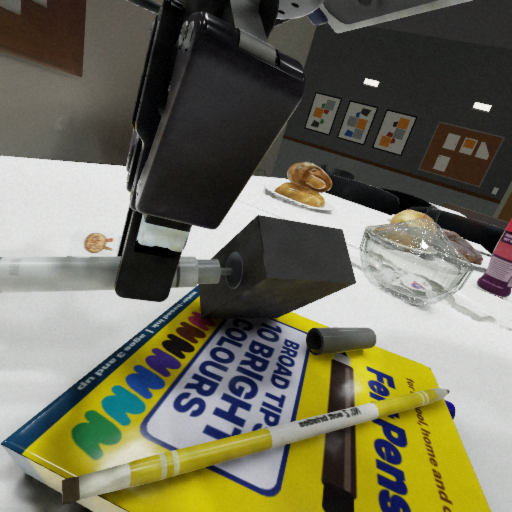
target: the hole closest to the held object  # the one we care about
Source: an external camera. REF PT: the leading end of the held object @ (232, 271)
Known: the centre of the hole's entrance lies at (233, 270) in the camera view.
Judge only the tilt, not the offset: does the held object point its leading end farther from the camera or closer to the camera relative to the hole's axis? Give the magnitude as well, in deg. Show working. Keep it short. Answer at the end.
If it were straight, the held object would be seen about 62° from end-on
It's seen about 71° from end-on
Its back end leans 71 - 62 = 9° farther from the camera, so its leading end points closer to the camera
=> 9° closer
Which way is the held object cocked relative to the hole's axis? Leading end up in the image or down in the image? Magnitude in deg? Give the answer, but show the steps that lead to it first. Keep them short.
Leading end at (232, 271)
50 mm back along its center line: (123, 273)
If it were straight, that would be at (126, 264)
The difference has a component of 9.5 px down in the image
At about 2.35 px/mm, that's 9.5 / 2.35 = 4.0 mm
Its back end leans asin(4.0 / 50) = 5° that way, so its leading end points up in the image
=> 5° up
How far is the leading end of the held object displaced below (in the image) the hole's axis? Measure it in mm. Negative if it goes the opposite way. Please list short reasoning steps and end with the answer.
Leading end at (232, 271), hole at (233, 270)
Gap along the axis ≈ 0.7 mm
Pushed straight in, it lands at (233, 271)
Its miss has a component of 1.1 px down in the image
Scale that way ≈ 2.03 px/mm
Offset = 1.1 / 2.03 = 0.5 mm
=> 0.5
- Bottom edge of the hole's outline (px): (232, 287)
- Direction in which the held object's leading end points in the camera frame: [0.92, 0.00, 0.39]
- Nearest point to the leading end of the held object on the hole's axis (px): (232, 270)
